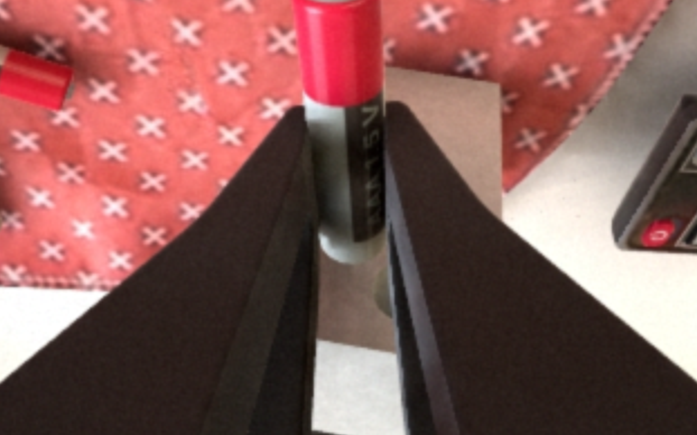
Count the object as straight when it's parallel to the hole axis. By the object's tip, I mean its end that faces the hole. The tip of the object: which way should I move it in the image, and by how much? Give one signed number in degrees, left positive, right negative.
8.4°

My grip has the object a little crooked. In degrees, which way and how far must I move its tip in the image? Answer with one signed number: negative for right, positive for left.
8.4°

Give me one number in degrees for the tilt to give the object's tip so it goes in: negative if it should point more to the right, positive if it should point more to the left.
+8.4°

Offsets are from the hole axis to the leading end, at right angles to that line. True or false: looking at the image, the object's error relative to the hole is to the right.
False

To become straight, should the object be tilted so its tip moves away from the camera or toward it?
It should be tilted so its tip moves away from the camera.
